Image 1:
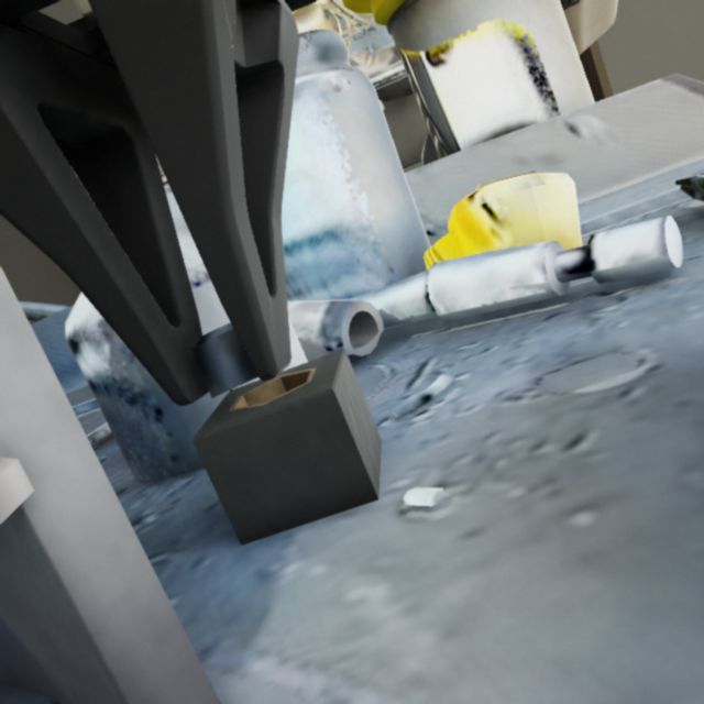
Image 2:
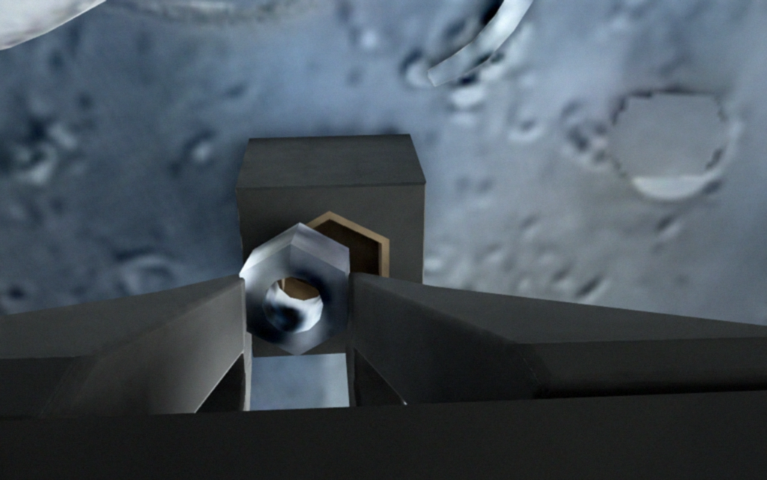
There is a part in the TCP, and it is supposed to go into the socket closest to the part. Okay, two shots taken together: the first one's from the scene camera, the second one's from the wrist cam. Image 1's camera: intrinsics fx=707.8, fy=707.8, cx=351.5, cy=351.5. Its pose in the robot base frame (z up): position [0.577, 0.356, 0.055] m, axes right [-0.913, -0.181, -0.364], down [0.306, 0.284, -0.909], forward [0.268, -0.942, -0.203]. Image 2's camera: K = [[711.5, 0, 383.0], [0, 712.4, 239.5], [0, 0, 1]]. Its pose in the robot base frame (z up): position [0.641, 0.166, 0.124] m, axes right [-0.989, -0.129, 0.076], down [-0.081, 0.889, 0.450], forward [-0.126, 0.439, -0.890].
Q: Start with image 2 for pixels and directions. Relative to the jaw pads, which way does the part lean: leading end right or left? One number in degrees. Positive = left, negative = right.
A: -7.2
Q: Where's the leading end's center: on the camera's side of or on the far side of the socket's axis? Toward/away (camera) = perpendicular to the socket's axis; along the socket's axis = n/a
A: Camera's side
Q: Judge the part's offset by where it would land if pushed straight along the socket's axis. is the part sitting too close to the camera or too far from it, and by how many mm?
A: too close to the camera, 0.9 mm
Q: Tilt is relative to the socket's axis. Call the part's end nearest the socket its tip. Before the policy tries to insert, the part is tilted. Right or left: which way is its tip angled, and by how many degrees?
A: Right, 4.9 degrees
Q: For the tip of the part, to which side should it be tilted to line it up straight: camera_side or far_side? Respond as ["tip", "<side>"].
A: ["tip", "camera_side"]
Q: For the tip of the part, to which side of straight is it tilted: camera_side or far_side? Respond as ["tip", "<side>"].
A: ["tip", "far_side"]
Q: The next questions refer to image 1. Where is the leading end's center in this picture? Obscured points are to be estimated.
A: (248, 381)
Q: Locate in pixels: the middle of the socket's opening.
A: (273, 389)
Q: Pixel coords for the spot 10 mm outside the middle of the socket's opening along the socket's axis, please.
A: (254, 345)
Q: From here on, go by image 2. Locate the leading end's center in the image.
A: (302, 275)
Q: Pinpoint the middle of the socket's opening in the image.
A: (331, 270)
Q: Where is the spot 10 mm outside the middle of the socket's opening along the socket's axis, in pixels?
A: (332, 303)
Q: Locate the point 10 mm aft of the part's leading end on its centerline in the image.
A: (294, 299)
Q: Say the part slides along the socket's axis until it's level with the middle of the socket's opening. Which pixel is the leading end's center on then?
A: (302, 265)
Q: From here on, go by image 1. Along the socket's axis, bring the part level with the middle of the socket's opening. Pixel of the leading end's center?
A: (254, 394)
